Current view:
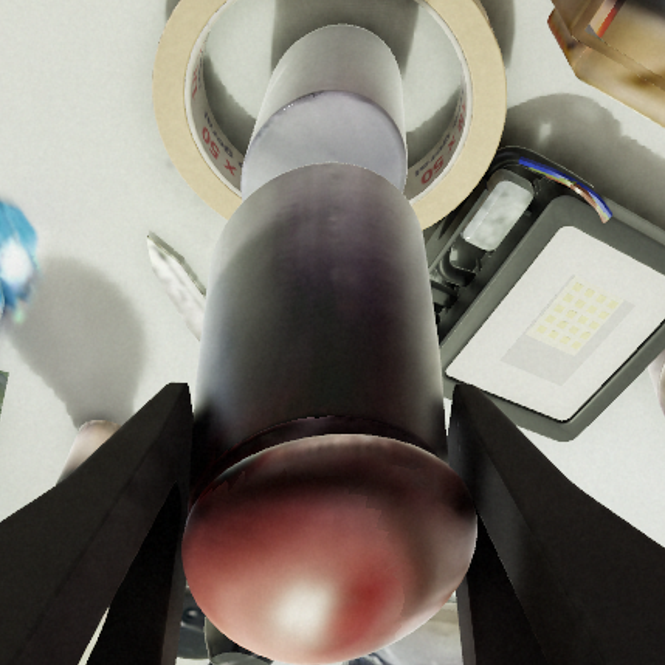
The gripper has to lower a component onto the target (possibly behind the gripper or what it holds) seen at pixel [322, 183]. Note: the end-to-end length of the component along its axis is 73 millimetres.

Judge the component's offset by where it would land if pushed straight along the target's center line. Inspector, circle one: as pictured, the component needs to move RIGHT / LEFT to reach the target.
Left

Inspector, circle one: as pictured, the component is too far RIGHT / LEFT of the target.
Right

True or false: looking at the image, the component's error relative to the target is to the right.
True

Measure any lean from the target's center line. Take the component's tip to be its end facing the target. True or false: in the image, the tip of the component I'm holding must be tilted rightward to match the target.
True

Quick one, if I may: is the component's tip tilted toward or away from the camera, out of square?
Away

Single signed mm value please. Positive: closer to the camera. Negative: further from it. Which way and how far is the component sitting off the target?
6.6
